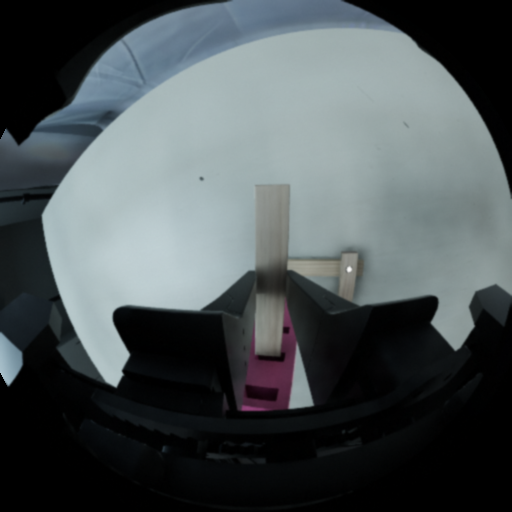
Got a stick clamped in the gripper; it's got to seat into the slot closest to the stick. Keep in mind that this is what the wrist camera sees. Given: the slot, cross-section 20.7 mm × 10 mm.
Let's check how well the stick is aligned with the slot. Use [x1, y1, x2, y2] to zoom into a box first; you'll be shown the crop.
[190, 260, 330, 400]
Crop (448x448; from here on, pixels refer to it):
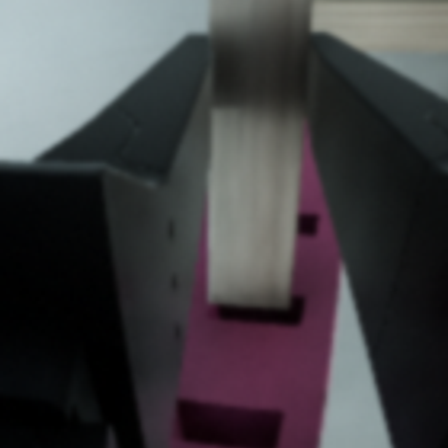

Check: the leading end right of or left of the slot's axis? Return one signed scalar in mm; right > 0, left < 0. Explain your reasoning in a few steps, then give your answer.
Leading end at (250, 298), slot at (257, 307)
Gap along the axis ≈ 1.1 mm
Pushed straight in, it lands at (250, 301)
Its miss has a component of 6.5 px left
Scale that way ≈ 4.5 px/mm
Offset = 6.5 / 4.5 = 1.4 mm
Final answer: -1.4

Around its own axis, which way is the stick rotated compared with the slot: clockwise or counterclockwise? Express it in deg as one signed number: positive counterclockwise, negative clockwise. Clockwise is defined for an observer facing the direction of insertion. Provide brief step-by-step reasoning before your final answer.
Across its leading end, its midline runs from (210, 295) to (289, 299)
Matched to the slot, that would run from (211, 292) to (288, 303)
So it's rolled about 8° counterclockwise
Final answer: 8

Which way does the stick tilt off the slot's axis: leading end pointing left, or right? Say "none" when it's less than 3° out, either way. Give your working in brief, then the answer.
Leading end at (250, 298)
50 mm back along its center line: (257, 104)
If it were straight, that would be at (238, 97)
The difference has a component of 18.7 px right
At about 5.4 px/mm, that's 18.7 / 5.4 = 3.5 mm
Its rear end leans asin(3.5 / 50) = 4° that way, so its leading end points left
Final answer: Left

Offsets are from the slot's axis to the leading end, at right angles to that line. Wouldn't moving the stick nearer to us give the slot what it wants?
Yes

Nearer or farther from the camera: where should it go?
nearer

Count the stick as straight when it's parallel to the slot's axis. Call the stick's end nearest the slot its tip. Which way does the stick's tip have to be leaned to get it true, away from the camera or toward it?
Toward

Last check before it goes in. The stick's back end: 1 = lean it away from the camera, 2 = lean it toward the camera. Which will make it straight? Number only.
1
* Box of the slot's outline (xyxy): [206, 289, 306, 326]
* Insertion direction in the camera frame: [0.07, 0.97, 0.22]
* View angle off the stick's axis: 44°
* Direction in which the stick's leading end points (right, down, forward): [0.00, 0.96, 0.29]
